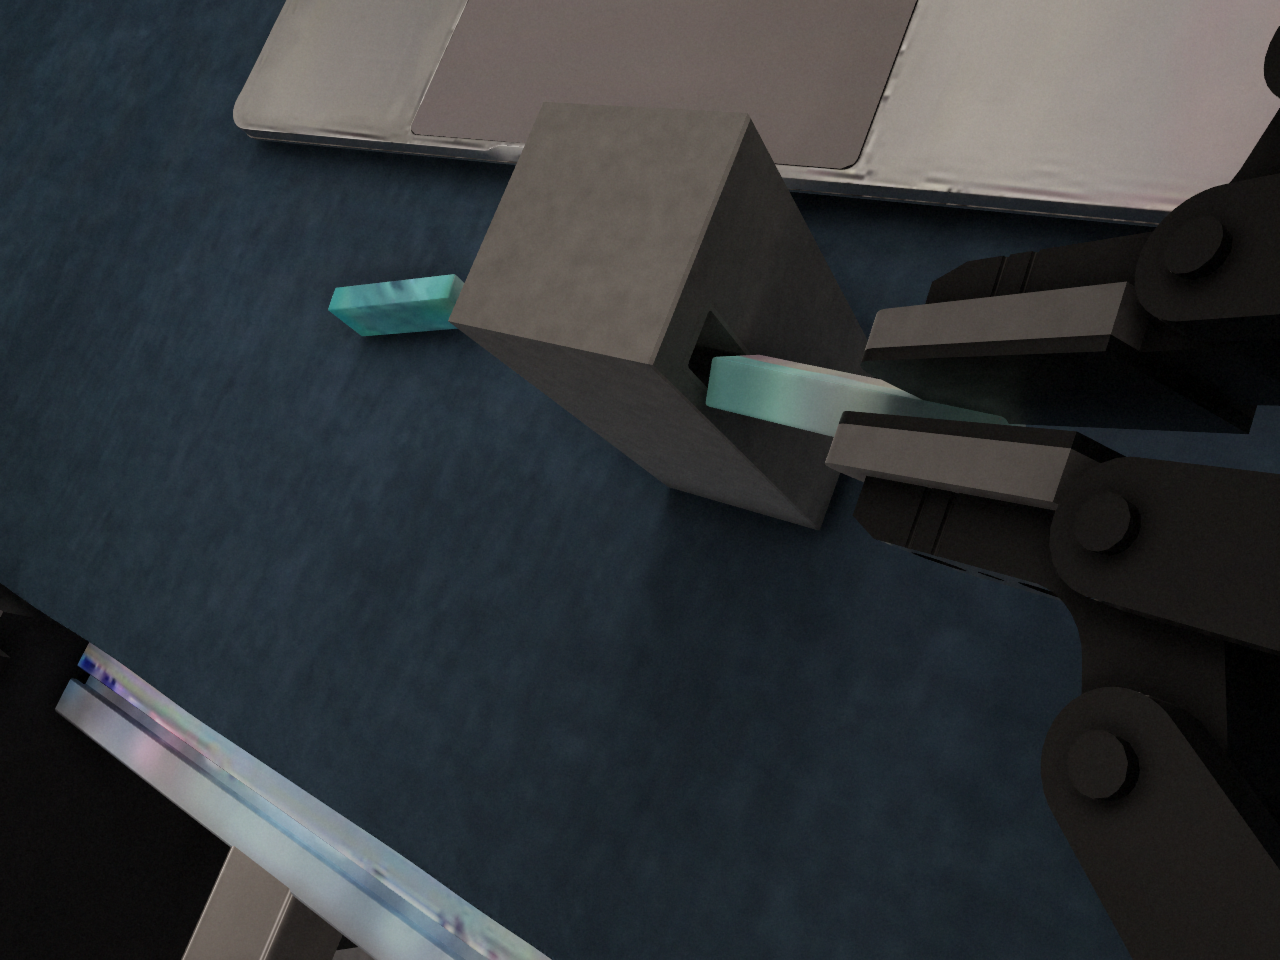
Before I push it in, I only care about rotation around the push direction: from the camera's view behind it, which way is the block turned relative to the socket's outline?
Counterclockwise
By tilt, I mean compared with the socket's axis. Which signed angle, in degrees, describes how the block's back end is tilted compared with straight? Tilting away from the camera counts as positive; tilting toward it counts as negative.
-2°
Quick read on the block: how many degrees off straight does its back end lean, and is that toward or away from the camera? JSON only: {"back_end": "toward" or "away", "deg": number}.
{"back_end": "toward", "deg": 2}
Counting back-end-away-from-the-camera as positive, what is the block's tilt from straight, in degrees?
-2 degrees
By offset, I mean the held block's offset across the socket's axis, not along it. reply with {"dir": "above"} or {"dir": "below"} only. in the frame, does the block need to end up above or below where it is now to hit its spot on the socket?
{"dir": "above"}
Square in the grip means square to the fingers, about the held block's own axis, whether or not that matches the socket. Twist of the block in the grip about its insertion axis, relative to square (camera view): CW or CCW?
CCW
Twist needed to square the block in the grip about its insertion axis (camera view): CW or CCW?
CW
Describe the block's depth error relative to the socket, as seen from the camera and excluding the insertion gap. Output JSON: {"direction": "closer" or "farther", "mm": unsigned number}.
{"direction": "farther", "mm": 4}
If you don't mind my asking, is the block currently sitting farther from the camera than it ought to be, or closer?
farther
